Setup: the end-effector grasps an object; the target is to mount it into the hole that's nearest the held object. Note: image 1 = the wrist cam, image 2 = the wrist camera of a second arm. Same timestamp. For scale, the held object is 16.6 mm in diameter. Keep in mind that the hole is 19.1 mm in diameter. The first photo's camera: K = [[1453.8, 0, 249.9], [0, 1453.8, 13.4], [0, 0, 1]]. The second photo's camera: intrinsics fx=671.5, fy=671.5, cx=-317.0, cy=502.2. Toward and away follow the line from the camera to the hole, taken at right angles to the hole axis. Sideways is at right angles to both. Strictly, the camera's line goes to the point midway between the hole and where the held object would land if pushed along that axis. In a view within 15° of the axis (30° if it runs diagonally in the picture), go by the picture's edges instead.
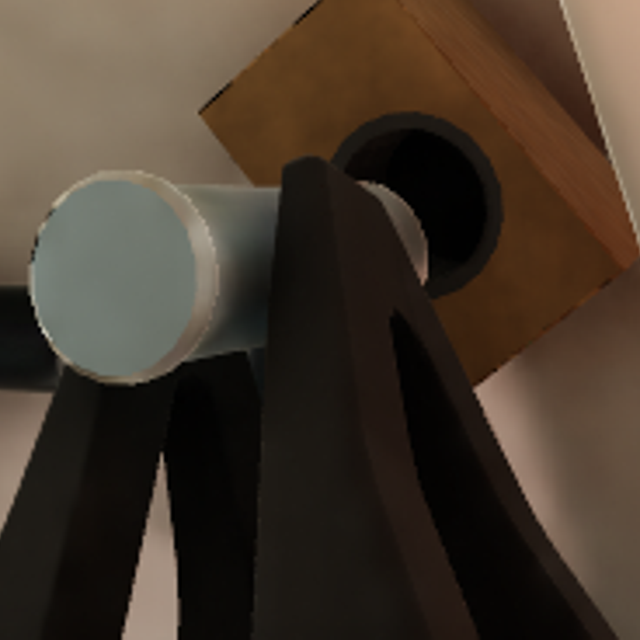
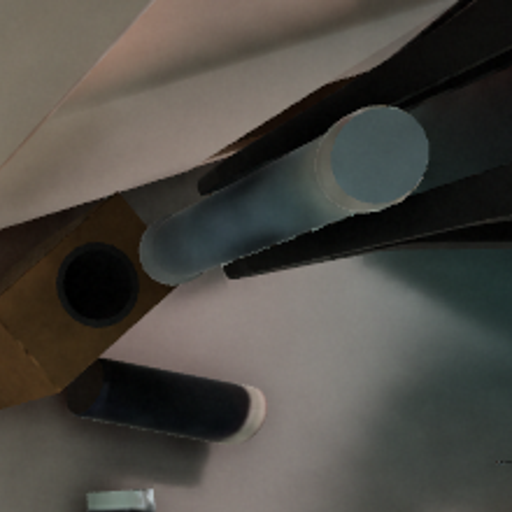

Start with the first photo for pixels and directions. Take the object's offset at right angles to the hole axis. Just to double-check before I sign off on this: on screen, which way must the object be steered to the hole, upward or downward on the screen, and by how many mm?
Upward, 3.1 mm

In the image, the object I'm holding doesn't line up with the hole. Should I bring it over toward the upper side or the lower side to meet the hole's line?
upper

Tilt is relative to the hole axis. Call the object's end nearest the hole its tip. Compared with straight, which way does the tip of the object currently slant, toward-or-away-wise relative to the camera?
Toward the camera

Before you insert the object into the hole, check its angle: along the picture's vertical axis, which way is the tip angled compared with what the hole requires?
Down
